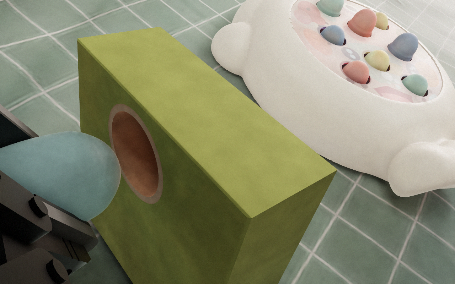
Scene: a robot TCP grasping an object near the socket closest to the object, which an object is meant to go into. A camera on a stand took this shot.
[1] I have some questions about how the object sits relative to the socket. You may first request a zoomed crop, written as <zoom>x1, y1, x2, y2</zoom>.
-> <zoom>0, 50, 210, 260</zoom>
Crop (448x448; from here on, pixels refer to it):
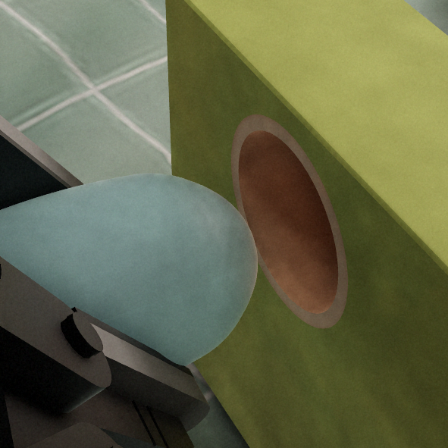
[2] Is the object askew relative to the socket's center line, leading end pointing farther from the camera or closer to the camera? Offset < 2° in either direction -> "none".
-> none
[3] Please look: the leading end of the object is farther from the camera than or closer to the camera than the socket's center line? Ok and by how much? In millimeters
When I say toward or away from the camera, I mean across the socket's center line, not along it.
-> 2.6 mm farther
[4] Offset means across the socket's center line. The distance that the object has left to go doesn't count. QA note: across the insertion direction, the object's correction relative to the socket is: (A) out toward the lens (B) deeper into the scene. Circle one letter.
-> A
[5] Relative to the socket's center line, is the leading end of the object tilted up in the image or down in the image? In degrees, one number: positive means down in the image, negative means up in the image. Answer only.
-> -1
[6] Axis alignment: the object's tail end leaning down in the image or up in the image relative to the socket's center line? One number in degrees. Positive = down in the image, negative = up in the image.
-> 1
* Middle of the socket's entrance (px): [285, 223]
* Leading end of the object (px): [247, 236]
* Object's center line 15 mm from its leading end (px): [158, 268]
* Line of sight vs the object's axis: 70°
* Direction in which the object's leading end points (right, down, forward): [0.76, -0.30, 0.58]
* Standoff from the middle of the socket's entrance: 5.8 mm
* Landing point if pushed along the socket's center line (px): [279, 225]
